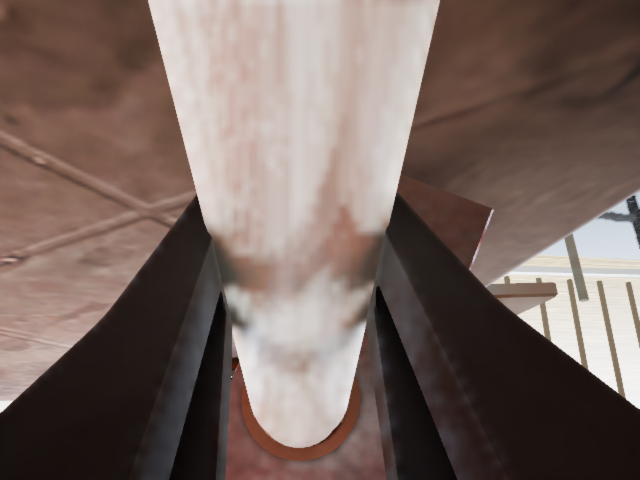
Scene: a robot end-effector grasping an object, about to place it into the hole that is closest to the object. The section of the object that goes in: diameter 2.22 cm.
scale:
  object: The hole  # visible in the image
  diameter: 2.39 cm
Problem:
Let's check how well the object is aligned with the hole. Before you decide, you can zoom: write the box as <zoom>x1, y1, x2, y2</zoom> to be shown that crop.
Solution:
<zoom>140, 210, 410, 480</zoom>
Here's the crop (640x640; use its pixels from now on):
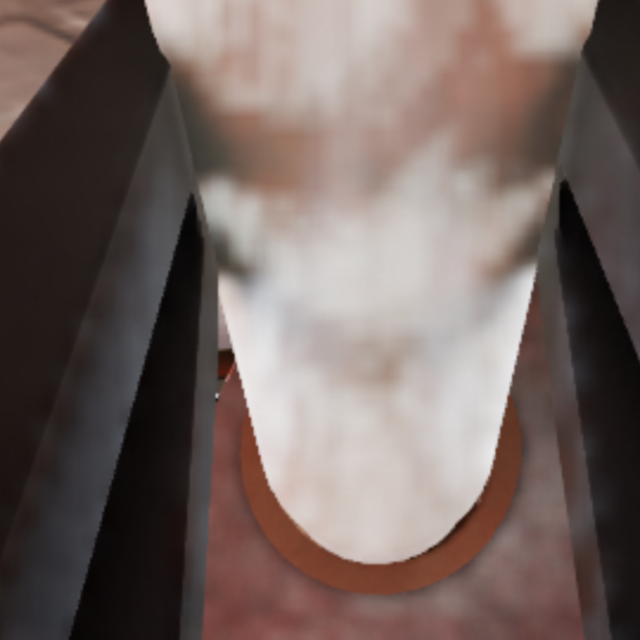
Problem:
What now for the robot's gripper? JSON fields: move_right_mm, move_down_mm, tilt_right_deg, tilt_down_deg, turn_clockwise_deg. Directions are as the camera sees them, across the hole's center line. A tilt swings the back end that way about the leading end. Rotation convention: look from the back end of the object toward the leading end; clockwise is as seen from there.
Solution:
{"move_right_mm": -0.3, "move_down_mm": -3.5, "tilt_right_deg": -3, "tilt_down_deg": 10, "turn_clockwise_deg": 0}
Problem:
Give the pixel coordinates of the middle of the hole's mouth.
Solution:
(380, 445)
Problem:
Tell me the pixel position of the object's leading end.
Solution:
(378, 469)
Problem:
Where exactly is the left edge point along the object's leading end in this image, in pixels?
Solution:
(283, 467)
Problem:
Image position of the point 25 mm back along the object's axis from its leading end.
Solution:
(377, 377)
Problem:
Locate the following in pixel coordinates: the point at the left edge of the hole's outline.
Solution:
(267, 445)
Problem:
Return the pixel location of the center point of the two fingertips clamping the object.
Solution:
(370, 14)
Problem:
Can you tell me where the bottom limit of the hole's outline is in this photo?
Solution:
(379, 564)
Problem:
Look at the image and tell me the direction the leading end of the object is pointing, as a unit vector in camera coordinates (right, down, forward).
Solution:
[-0.03, 0.55, 0.84]
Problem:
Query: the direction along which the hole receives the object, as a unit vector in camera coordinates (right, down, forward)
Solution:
[0.03, 0.39, 0.92]
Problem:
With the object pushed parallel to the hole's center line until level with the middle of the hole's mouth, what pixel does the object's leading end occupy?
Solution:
(383, 479)
